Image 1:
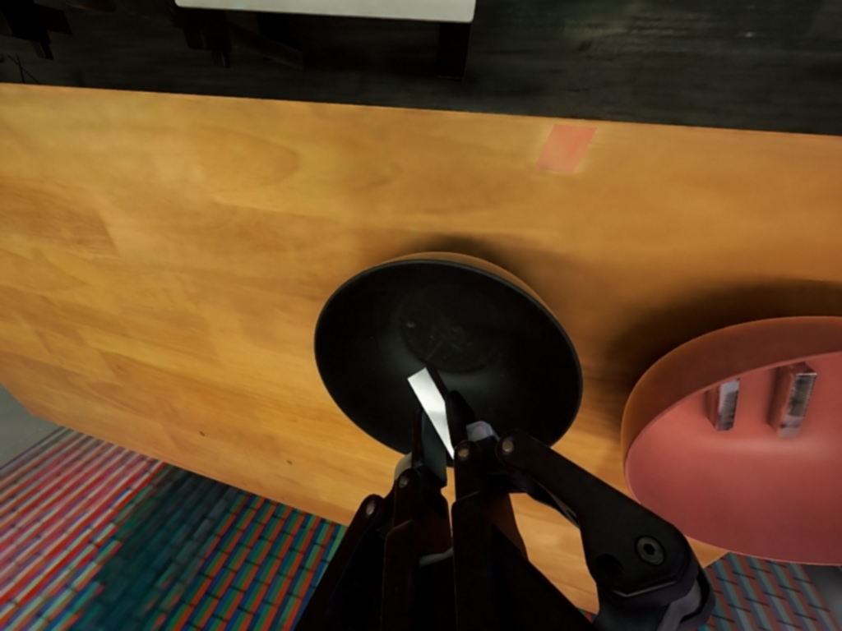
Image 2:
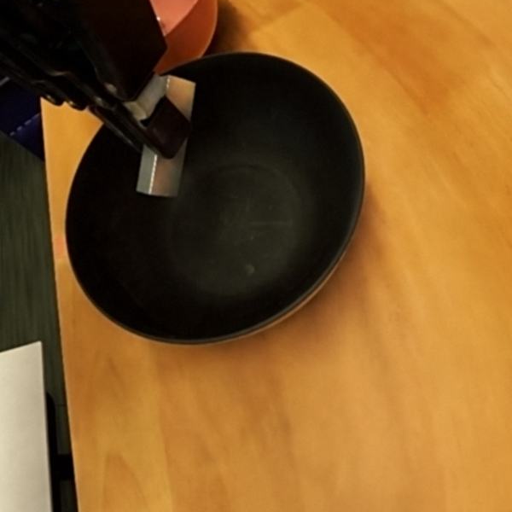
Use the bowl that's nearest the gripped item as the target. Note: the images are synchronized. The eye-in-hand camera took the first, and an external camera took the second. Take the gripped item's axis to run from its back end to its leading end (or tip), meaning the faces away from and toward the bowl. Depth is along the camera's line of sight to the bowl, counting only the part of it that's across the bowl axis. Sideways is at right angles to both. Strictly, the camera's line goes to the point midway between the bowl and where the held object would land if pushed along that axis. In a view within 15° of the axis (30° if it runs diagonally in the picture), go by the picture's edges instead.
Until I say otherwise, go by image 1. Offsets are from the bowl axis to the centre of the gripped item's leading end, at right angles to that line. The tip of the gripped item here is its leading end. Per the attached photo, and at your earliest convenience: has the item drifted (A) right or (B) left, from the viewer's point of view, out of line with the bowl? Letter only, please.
A
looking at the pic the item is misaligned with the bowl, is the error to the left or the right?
to the right
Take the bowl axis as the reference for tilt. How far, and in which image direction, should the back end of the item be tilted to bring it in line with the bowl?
6° to the right
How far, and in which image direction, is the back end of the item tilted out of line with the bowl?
6° to the left
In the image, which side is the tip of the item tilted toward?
Right
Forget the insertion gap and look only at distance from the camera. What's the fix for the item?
Move it toward the camera.
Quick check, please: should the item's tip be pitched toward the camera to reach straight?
Yes
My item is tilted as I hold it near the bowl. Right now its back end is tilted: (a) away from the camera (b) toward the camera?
b
